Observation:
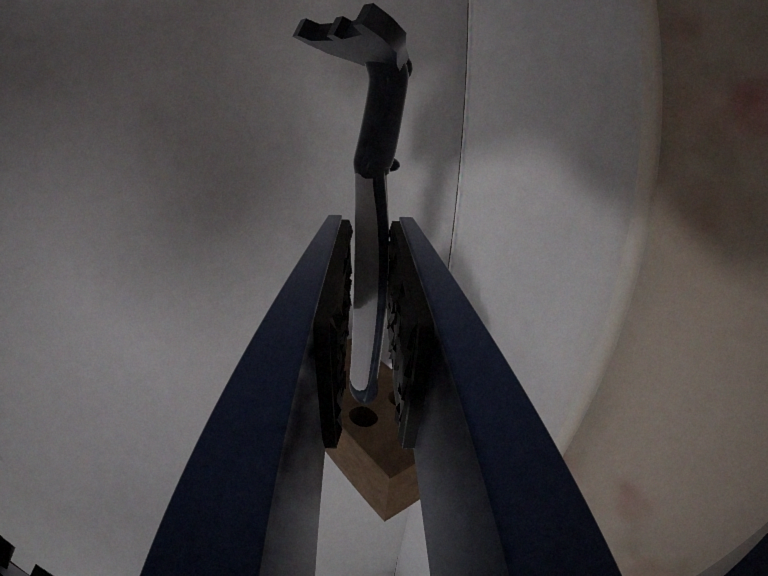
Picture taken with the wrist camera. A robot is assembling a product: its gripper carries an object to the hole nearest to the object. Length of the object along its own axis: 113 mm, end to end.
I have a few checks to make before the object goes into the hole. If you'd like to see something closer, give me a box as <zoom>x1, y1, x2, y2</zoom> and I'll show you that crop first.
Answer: <zoom>320, 310, 470, 460</zoom>
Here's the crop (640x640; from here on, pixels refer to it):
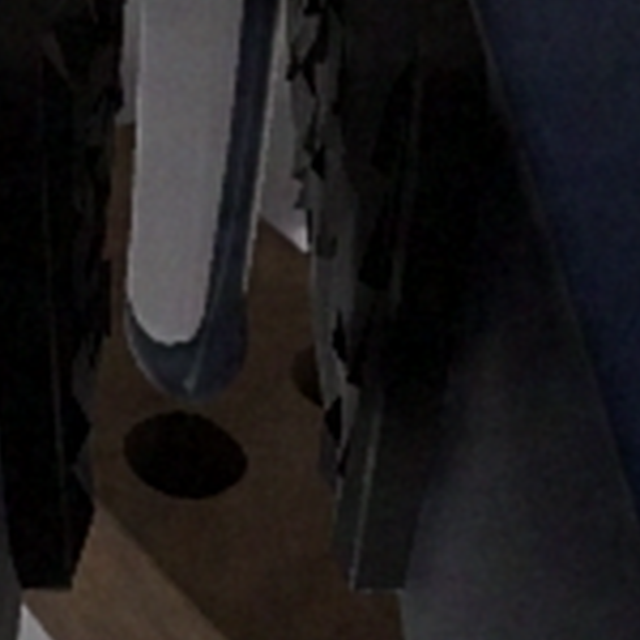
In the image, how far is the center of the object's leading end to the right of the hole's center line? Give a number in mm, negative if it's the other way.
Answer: 0.0
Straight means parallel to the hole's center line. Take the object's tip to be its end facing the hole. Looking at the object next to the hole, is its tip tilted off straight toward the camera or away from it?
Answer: Its tip is tilted off away from the camera.
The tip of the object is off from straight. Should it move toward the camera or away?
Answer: toward
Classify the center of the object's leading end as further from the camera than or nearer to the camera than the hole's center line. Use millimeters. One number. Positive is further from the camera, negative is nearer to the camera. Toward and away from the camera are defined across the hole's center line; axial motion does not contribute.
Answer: 0.0
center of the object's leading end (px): (186, 366)
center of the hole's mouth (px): (184, 454)
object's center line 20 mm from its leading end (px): (191, 216)
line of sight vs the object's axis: 34°
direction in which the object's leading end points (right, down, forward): [-0.06, 0.79, 0.60]
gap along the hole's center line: 10.7 mm
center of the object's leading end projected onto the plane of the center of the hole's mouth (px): (184, 454)
